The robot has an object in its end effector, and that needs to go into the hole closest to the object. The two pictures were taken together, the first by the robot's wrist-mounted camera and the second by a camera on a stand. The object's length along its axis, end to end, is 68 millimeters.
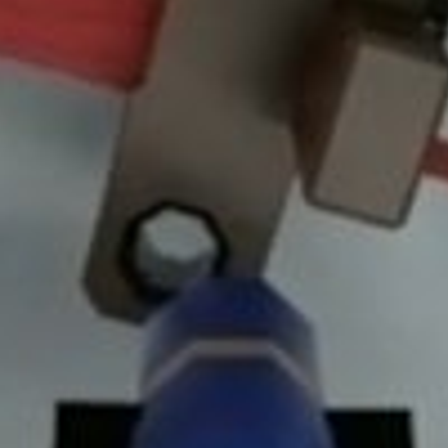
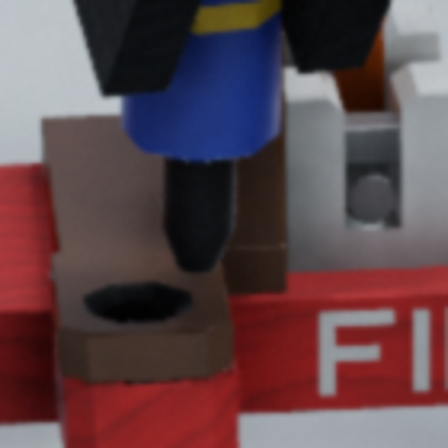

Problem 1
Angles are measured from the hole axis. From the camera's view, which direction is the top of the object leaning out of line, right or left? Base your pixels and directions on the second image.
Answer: Right

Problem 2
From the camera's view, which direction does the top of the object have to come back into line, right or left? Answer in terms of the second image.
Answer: Left

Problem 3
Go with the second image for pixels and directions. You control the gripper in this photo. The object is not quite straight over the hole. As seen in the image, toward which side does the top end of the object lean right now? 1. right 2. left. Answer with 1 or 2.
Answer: 1

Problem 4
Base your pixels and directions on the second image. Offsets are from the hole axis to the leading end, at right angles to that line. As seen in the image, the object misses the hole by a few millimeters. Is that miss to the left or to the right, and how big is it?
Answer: To the right, 6.6 mm

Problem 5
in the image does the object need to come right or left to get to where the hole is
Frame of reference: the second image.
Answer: left

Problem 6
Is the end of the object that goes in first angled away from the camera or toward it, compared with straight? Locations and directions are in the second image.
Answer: away
